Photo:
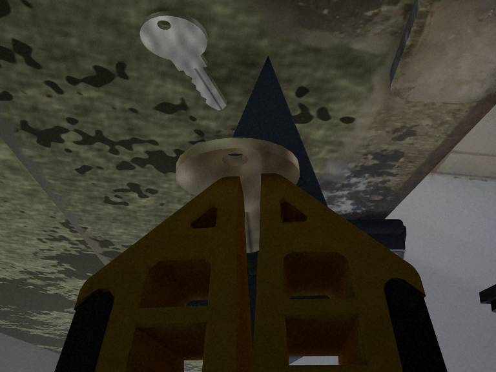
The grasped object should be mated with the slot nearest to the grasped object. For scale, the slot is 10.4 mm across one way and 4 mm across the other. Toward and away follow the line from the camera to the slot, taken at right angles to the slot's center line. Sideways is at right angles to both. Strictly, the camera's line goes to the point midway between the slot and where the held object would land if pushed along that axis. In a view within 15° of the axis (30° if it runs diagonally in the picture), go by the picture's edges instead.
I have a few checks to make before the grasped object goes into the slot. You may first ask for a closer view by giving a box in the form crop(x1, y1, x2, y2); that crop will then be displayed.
crop(190, 200, 290, 300)
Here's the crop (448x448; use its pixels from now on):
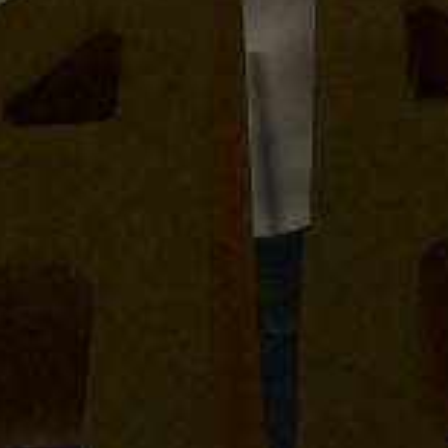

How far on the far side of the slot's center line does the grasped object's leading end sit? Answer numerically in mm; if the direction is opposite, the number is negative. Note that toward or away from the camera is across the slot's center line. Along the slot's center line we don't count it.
+1

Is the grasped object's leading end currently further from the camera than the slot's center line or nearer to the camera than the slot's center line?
Further

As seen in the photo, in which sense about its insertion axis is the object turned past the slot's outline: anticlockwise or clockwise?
anticlockwise

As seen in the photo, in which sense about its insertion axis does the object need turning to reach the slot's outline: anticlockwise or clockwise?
clockwise

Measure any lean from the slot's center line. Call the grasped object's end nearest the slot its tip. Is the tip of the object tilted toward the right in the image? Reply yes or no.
no

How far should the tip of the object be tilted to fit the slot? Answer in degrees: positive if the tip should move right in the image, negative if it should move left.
+6°
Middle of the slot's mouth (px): [317, 306]
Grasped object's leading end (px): [266, 219]
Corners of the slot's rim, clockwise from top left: [247, 279], [389, 279], [388, 334], [244, 334]
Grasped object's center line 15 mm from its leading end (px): [254, 139]
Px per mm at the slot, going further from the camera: 13.5
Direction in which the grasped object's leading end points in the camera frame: [0.05, 0.43, 0.90]
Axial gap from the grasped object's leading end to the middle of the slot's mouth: 18 mm
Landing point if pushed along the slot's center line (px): [307, 297]
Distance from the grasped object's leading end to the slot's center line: 1 mm
